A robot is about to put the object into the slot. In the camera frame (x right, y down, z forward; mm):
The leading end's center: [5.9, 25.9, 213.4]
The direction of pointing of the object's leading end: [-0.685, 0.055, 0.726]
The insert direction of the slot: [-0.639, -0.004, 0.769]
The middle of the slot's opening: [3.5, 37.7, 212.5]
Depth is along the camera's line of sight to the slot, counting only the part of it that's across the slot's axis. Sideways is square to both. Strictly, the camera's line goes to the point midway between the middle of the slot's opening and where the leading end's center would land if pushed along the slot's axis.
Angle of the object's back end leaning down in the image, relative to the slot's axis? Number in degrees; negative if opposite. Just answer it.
-4
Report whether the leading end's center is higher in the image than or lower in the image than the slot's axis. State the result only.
Higher
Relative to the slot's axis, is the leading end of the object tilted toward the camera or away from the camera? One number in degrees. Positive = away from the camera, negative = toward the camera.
-3
